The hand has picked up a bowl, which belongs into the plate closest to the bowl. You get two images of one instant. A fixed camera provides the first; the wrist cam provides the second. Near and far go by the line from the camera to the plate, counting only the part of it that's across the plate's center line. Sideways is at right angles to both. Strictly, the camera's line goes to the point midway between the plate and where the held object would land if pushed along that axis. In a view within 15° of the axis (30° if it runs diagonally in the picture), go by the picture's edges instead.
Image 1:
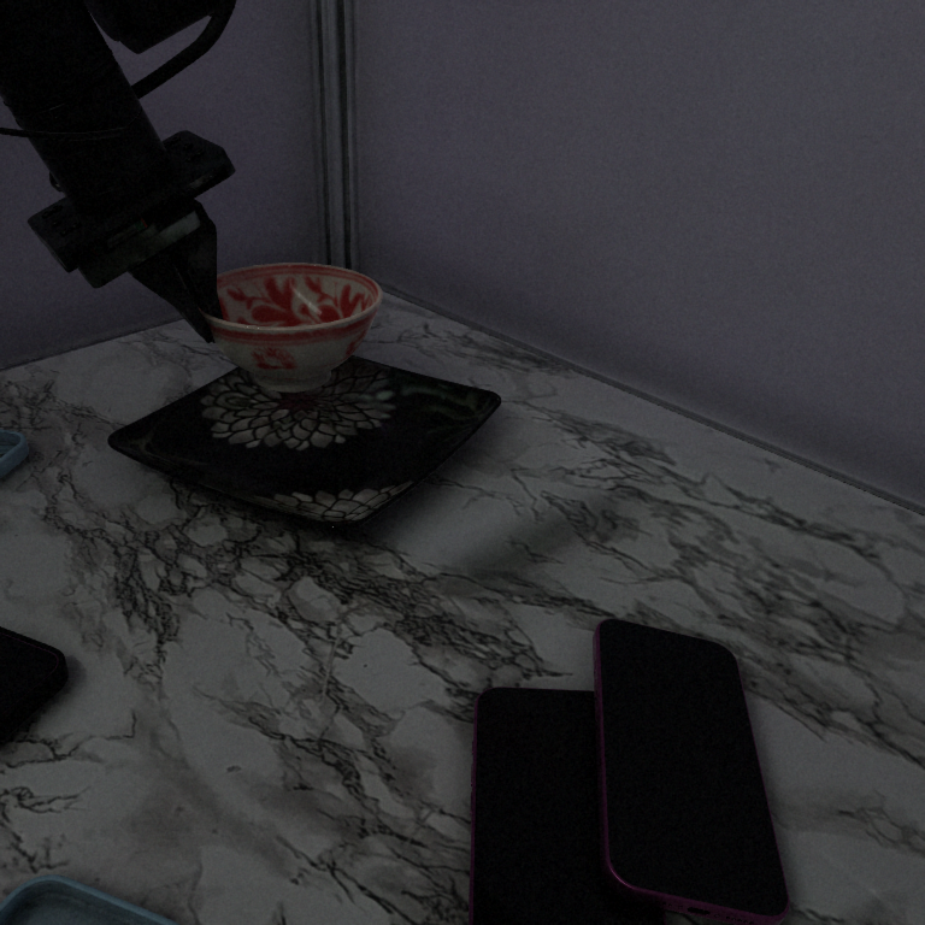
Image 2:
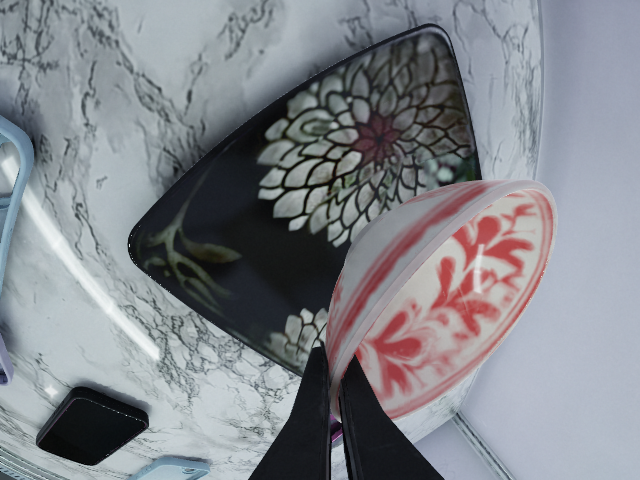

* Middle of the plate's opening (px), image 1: (315, 421)
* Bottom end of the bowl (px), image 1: (293, 376)
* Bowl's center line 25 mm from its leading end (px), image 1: (290, 340)
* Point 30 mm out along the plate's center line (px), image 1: (312, 380)
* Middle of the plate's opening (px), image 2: (368, 242)
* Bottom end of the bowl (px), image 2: (387, 254)
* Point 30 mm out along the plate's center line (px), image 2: (398, 270)
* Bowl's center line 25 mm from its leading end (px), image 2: (419, 283)
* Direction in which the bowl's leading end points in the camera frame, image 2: [-0.42, -0.48, 0.77]
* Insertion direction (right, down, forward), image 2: [-0.41, -0.49, 0.77]
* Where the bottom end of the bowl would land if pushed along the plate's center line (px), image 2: (357, 226)
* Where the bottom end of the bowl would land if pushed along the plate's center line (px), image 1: (295, 415)
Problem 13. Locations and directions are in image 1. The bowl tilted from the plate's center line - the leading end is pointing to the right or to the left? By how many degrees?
0°
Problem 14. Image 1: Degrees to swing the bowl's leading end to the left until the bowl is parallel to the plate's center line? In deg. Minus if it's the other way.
0
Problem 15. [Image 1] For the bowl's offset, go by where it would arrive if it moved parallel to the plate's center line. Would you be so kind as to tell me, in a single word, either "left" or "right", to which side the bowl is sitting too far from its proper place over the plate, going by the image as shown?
left
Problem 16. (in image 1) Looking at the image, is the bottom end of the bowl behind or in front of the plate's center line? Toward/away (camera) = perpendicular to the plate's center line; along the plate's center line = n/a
Behind
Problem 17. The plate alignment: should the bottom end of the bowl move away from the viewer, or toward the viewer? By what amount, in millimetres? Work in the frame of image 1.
8.7 mm toward
